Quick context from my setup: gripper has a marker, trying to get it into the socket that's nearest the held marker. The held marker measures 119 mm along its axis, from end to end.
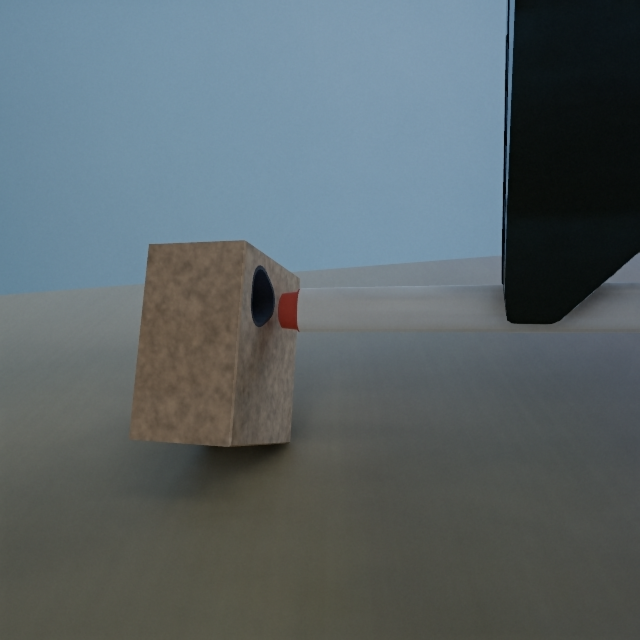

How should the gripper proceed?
Tilt the marker's tail end 3 deg closer to the camera, pivoting on its leading end. Move the marker 4 mm up in the image and 5 mm closer to the camera. Then slide it straight in.
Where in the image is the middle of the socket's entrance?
(262, 297)
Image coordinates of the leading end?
(282, 311)
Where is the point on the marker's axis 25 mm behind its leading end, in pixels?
(368, 310)
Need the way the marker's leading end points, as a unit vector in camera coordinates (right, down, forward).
[-0.97, 0.00, 0.26]
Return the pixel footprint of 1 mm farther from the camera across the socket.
1.4
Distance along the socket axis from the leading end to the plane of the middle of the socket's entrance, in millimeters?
4 mm
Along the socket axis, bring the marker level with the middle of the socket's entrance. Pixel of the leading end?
(269, 311)
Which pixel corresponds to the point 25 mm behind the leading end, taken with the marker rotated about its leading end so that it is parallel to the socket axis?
(367, 311)
